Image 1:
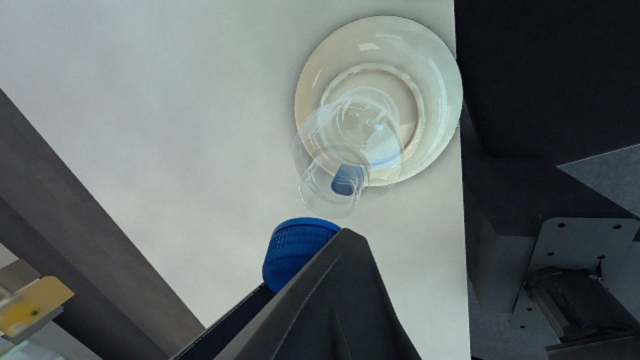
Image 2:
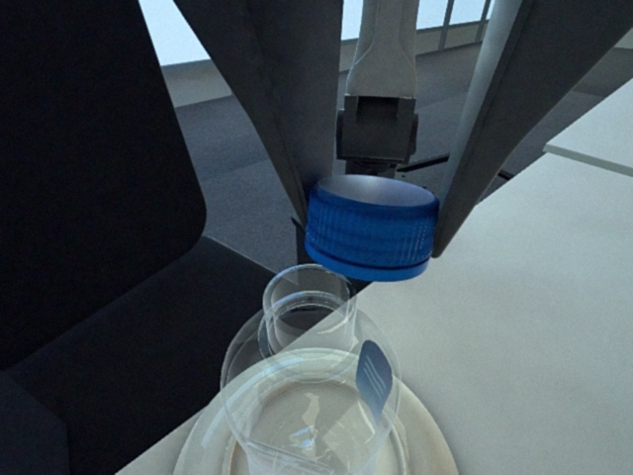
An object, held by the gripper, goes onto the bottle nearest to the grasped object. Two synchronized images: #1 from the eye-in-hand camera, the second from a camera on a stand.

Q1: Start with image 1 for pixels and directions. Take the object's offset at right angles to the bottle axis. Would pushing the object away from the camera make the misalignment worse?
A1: Yes

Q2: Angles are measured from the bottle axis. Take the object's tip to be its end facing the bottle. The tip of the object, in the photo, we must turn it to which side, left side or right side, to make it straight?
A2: right

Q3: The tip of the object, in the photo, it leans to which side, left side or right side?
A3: left

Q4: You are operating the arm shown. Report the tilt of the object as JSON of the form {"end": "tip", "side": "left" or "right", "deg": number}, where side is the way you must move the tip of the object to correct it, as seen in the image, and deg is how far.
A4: {"end": "tip", "side": "right", "deg": 15}

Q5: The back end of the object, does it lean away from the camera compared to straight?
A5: Yes
